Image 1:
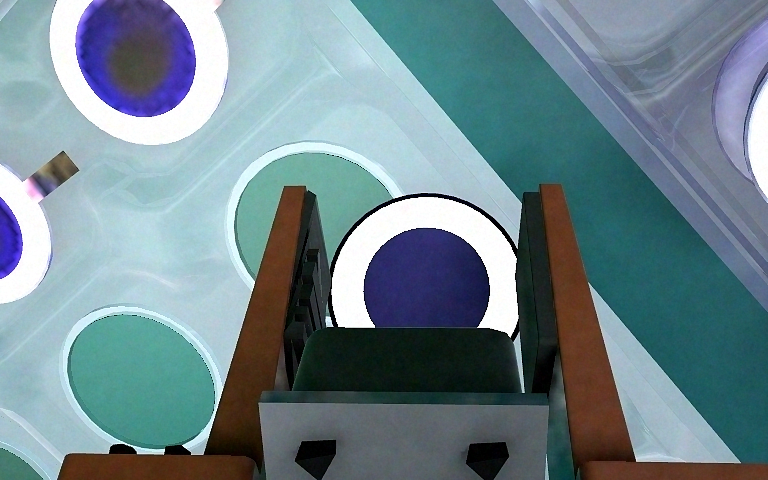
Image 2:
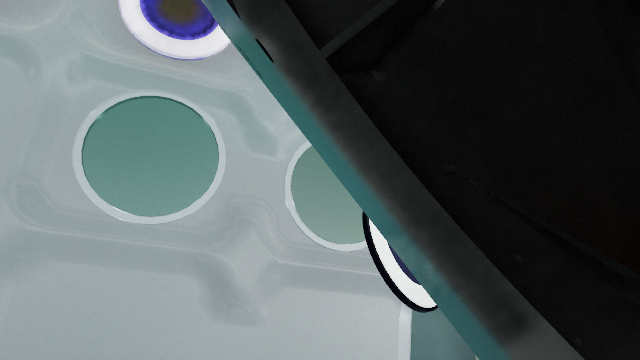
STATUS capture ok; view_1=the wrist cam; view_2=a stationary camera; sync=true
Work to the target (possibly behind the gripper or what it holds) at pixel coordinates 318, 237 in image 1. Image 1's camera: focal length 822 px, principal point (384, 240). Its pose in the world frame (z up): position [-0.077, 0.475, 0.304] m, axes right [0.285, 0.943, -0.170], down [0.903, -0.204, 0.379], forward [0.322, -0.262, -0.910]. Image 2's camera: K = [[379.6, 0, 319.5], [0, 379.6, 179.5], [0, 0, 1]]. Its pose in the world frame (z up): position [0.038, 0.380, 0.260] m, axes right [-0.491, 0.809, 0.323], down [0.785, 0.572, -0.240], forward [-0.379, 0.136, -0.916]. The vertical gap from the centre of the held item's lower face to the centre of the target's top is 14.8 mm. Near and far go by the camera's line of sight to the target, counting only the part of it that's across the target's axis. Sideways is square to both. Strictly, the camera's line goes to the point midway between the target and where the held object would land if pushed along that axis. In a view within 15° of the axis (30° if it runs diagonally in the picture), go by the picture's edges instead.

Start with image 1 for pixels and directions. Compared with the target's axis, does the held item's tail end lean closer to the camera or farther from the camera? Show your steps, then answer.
Leading end at (426, 290)
10 mm back along its center line: (425, 283)
If it were straight, that would be at (420, 311)
The difference has a component of 24.0 px closer to the camera
At about 4.32 px/mm, that's 24.0 / 4.32 = 5.6 mm
Its tail end leans asin(5.6 / 10) = 34° that way, so its leading end points farther from the camera
Answer: Closer
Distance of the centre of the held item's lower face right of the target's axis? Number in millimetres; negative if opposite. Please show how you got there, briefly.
Leading end at (426, 290), target at (318, 237)
Gap along the axis ≈ 14.8 mm
Pushed straight on, it lands at (434, 263)
Its miss has a component of 115.6 px right
Scale that way ≈ 4.24 px/mm
Offset = 115.6 / 4.24 = 27.3 mm
Answer: +27.3
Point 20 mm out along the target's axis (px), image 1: (296, 272)
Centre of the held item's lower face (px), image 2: (402, 249)
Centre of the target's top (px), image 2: (344, 189)
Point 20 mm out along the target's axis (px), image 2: (367, 176)
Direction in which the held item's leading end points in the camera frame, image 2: [-0.71, 0.47, 0.52]
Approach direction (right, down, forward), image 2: [-0.32, 0.24, 0.92]
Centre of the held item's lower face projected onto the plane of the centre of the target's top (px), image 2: (382, 252)
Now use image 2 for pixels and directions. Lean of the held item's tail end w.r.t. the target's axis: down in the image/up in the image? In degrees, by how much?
9° up
